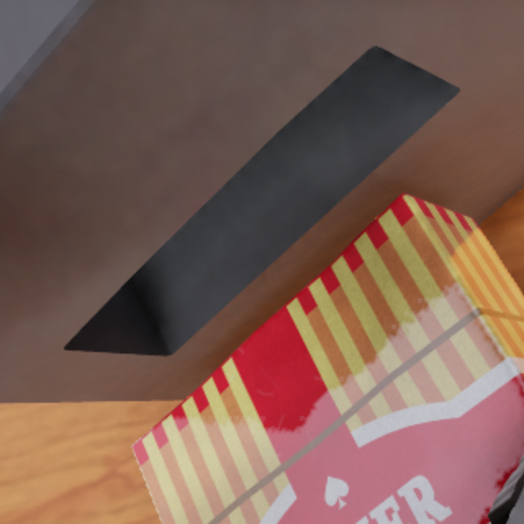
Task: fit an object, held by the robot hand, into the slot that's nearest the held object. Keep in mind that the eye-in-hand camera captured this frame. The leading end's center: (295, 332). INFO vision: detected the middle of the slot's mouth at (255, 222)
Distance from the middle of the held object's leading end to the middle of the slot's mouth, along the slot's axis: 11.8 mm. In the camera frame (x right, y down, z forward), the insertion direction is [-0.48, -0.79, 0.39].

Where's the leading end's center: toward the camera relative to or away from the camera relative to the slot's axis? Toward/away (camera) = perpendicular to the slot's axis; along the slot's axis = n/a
away
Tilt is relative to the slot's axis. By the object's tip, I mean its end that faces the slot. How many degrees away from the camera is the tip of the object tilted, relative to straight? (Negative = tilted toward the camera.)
3°
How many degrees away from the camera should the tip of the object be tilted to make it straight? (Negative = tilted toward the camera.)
-3°
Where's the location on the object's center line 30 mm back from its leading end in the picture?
(379, 492)
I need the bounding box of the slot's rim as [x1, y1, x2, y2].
[54, 41, 462, 355]
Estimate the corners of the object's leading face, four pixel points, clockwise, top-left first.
(125, 446), (401, 188), (472, 215), (212, 446)
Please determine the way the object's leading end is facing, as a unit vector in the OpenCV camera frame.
[-0.47, -0.77, 0.44]
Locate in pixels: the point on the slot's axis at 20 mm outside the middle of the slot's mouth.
(313, 329)
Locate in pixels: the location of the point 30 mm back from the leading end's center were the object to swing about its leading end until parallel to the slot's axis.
(381, 494)
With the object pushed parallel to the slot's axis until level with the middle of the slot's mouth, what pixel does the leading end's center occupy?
(265, 275)
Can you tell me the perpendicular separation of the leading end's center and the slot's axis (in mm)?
17.9 mm
